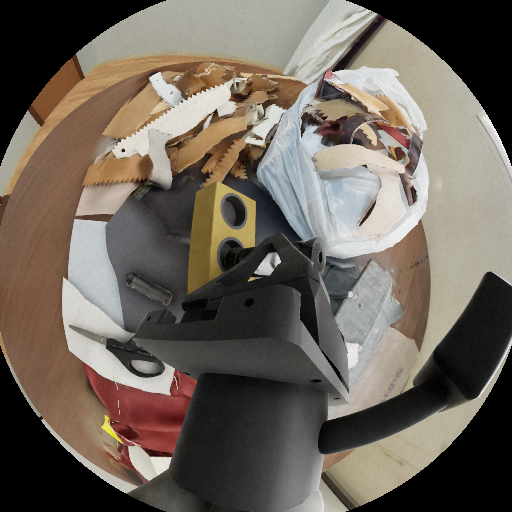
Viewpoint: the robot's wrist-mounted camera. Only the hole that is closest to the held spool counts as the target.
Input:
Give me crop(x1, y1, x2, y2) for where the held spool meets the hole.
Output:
crop(190, 170, 360, 340)
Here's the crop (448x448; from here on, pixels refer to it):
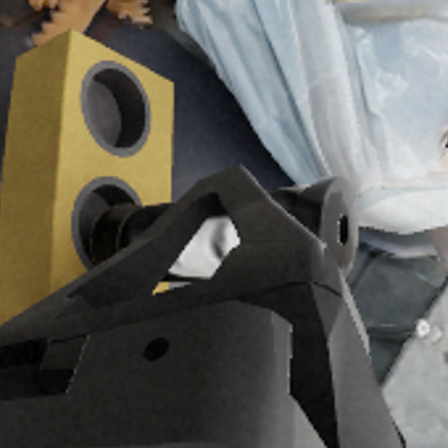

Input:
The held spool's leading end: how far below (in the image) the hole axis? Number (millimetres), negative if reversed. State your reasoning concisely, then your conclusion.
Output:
Leading end at [120, 245], hole at [112, 227]
Gap along the axis ≈ 3.7 mm
Pushed straight in, it lands at [113, 246]
Its miss has a component of 18.2 px toward the bottom of the picture
Scale that way ≈ 2.82 px/mm
Offset = 18.2 / 2.82 = 6.5 mm
=> 6.5

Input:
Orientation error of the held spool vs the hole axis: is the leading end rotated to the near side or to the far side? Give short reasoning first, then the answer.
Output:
If it were straight, the held spool would be seen about 46° from end-on
It's seen about 42° from end-on
Its rear end leans 46 - 42 = 4° to the near side, so its leading end points to the far side
=> far side
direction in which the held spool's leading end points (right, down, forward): [-0.74, 0.07, 0.67]
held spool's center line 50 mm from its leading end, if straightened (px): [246, 236]
